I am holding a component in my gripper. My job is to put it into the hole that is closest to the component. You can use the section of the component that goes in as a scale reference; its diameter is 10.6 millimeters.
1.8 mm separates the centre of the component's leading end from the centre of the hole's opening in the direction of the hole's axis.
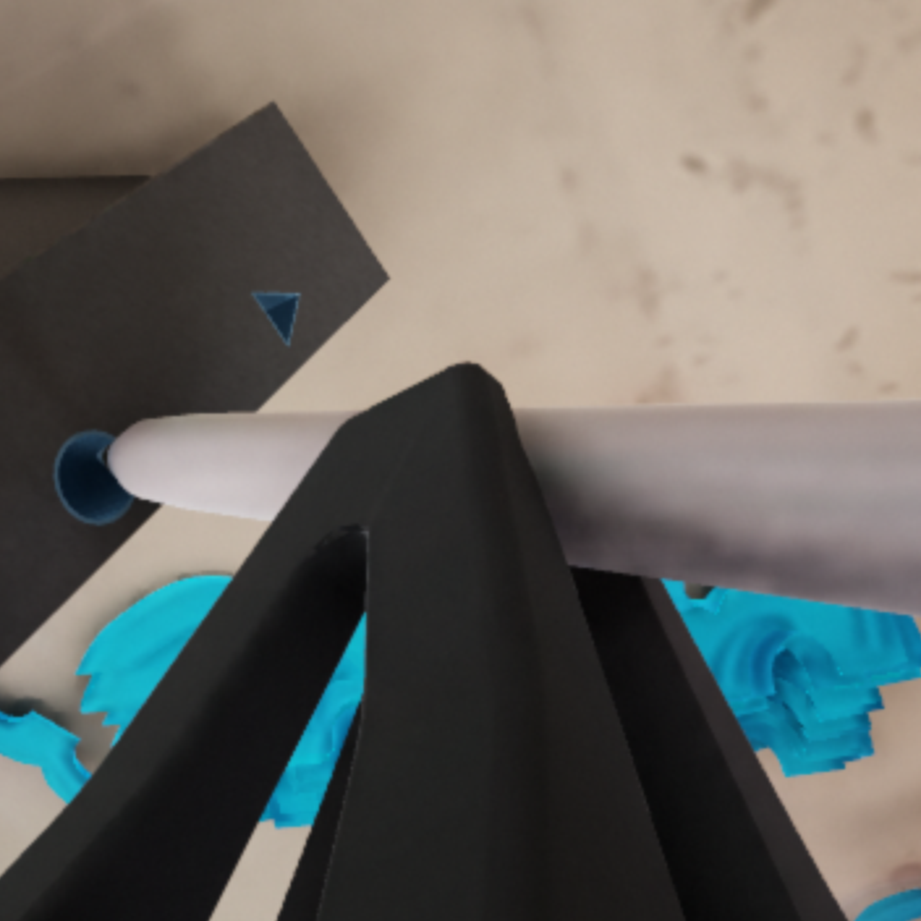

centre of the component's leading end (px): (101, 455)
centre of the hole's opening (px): (96, 476)
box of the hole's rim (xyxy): [58, 434, 133, 520]
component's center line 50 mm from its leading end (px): (289, 466)
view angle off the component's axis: 21 deg
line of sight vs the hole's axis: 34 deg
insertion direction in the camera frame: [-0.66, 0.33, 0.68]
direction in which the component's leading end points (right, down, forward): [-0.52, 0.10, 0.85]
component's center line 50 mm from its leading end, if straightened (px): (357, 346)
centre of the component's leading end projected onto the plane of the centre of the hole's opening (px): (94, 458)
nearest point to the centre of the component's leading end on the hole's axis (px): (103, 474)
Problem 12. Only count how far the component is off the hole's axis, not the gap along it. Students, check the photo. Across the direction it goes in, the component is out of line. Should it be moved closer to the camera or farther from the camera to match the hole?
Closer
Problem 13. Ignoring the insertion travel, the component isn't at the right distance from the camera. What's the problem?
It's too far from the camera.
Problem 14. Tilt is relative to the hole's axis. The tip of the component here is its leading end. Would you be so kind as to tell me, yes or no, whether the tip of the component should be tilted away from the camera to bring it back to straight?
No
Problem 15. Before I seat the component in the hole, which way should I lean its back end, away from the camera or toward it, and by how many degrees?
Away from the camera, by 15 degrees.
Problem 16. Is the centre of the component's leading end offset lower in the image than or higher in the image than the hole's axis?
higher
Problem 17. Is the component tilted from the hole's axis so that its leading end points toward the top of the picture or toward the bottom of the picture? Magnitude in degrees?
up, 9 deg
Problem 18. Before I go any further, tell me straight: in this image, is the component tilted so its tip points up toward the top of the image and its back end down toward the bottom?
Yes
